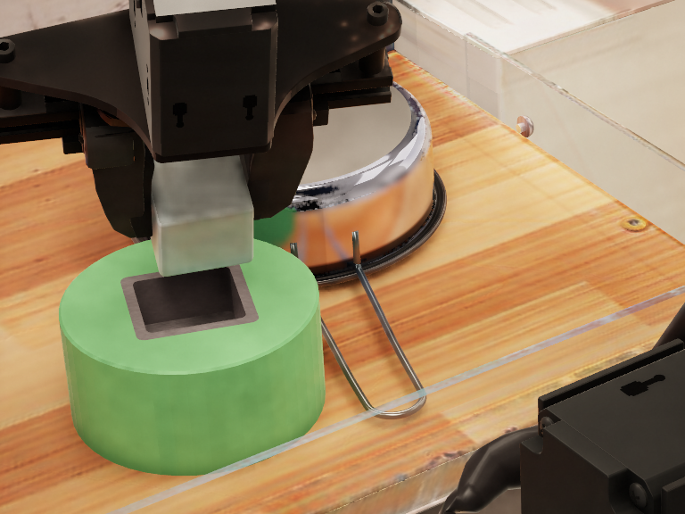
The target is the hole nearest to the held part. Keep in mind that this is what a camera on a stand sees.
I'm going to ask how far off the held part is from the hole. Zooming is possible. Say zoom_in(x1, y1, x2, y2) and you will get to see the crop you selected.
zoom_in(50, 120, 370, 440)
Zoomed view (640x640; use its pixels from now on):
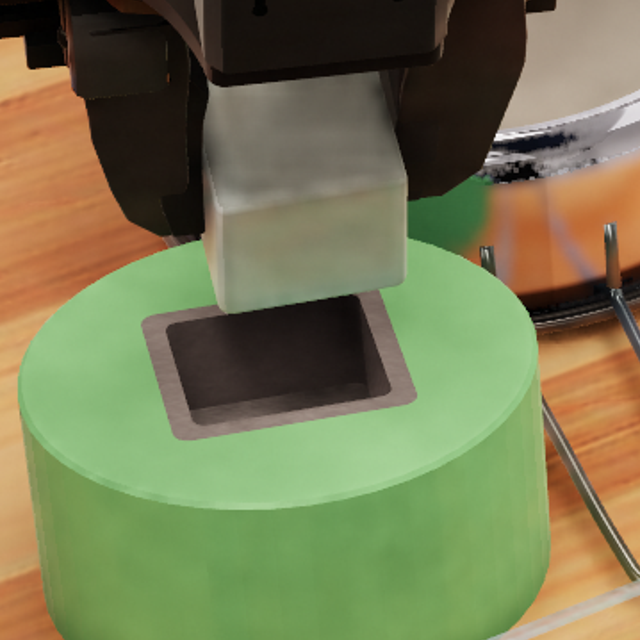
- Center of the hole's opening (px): (277, 358)
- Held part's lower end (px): (295, 230)
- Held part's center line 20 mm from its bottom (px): (295, 135)
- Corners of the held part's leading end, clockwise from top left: (183, 172), (369, 141), (409, 289), (220, 321)
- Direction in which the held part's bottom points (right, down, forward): [-0.04, 0.60, 0.80]
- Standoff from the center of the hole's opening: 16.9 mm
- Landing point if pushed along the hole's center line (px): (306, 339)
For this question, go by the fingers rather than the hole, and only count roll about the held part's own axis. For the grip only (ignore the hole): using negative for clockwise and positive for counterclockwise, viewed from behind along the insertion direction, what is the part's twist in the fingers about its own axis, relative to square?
4°
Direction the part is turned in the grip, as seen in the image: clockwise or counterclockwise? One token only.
counterclockwise
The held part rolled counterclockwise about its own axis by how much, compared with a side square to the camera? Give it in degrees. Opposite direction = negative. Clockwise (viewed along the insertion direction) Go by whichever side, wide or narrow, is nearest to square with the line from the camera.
11
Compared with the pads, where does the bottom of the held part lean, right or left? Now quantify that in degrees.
0 degrees
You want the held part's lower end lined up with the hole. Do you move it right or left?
Left
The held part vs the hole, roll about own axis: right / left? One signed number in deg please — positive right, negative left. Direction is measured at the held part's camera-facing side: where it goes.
1
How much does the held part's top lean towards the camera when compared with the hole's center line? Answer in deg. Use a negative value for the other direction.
22
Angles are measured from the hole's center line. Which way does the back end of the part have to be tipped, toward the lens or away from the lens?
Away from the lens
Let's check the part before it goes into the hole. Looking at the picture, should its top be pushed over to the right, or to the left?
Left
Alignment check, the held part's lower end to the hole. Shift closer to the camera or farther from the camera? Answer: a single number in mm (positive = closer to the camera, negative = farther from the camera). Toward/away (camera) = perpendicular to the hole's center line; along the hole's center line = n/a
4.1
